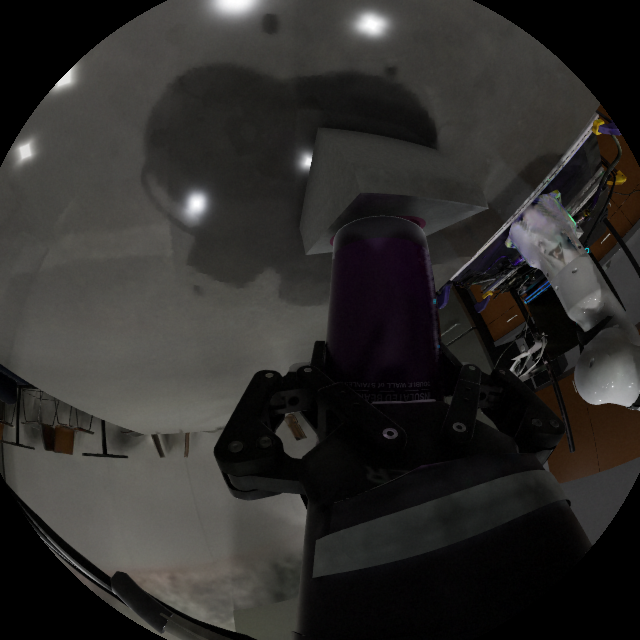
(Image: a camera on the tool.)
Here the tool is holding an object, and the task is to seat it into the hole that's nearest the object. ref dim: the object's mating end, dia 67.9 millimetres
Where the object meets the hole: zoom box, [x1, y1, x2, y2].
[220, 150, 490, 420]
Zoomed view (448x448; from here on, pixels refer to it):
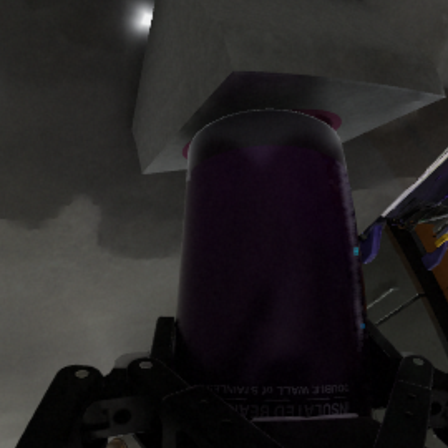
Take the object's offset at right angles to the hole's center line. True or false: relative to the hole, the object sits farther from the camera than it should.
False
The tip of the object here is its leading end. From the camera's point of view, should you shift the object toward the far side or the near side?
The far side
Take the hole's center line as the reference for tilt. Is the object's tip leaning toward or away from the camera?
It's leaning away from the camera.
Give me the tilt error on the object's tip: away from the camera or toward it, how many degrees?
Away from the camera, 16°
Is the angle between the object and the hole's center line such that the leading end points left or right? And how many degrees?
right, 8°
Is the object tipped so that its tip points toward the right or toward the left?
Its tip points toward the right.
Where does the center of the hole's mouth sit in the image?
[262, 139]
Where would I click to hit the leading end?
[265, 150]
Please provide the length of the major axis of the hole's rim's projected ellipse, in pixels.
144 px
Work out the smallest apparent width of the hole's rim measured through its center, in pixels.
38 px
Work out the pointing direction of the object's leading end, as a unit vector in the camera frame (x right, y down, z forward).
[0.04, -0.98, 0.19]
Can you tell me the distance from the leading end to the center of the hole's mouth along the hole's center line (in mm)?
10.5 mm
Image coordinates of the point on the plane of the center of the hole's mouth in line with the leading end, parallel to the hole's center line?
[260, 128]
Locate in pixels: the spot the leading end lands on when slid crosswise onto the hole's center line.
[267, 159]
